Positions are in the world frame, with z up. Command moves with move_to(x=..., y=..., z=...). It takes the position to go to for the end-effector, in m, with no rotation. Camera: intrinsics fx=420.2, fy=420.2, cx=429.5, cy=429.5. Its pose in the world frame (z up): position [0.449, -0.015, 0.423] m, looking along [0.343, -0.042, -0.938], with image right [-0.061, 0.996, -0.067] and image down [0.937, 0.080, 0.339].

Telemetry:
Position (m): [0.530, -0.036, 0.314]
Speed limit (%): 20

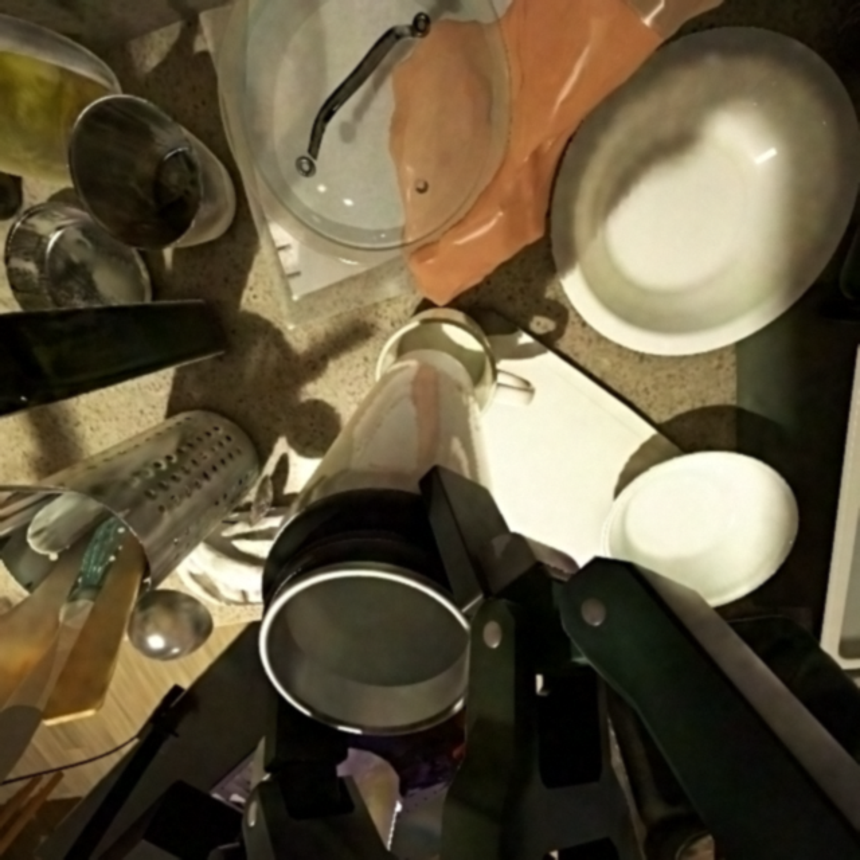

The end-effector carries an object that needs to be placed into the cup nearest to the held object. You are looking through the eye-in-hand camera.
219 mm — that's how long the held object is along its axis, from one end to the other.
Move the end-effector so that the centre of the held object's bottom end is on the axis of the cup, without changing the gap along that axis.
move_to(x=0.522, y=-0.031, z=0.314)

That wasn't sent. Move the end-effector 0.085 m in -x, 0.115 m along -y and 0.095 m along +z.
move_to(x=0.445, y=-0.151, z=0.409)
